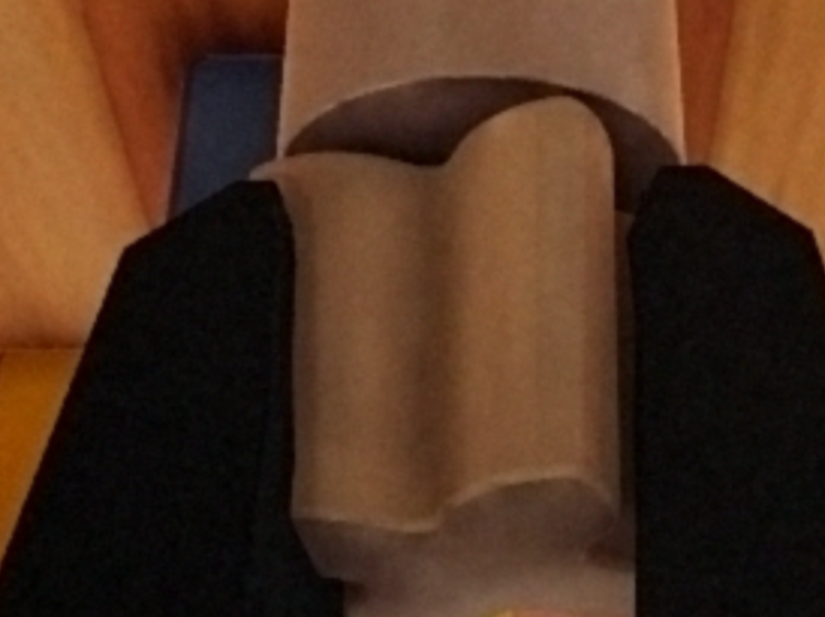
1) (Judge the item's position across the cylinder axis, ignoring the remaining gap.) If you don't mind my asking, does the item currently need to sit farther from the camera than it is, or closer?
farther
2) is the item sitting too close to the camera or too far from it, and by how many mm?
too close to the camera, 0.8 mm
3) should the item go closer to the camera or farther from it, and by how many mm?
farther from the camera, 0.8 mm
